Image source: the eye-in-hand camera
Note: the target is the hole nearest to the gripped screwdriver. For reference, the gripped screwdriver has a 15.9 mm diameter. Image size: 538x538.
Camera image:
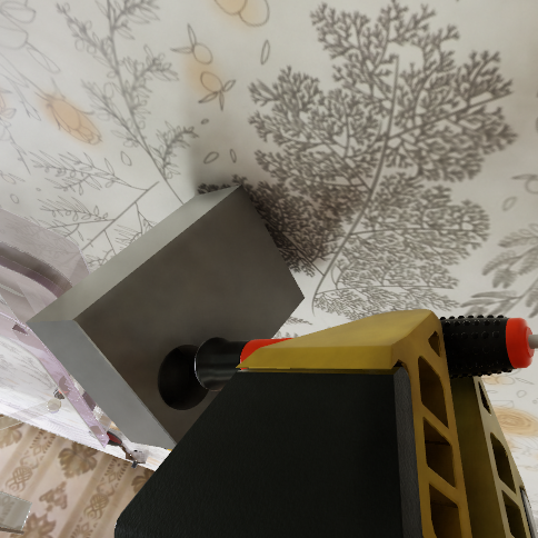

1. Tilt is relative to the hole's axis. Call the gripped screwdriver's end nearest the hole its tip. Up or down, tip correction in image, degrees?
Up 4°
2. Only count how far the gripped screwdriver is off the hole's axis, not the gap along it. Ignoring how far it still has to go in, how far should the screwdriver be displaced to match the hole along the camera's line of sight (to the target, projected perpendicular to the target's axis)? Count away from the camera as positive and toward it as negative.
-2.6 mm
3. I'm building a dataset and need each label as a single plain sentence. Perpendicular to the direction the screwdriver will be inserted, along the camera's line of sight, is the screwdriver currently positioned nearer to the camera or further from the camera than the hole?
It is positioned further from the camera.
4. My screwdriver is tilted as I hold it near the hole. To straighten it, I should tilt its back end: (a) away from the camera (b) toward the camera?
b
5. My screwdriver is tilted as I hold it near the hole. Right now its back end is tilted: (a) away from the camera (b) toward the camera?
a
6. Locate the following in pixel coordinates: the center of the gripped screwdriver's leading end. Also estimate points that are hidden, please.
[213, 364]
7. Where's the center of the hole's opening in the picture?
[186, 377]
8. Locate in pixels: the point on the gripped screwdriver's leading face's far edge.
[232, 365]
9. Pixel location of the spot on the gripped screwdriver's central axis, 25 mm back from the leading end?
[276, 359]
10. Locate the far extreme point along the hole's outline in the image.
[212, 377]
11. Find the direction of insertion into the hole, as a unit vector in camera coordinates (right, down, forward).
[-0.83, 0.08, 0.56]
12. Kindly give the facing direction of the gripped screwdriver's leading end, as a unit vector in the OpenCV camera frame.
[-0.85, 0.14, 0.50]
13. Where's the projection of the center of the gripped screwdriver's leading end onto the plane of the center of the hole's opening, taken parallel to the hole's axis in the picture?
[195, 363]
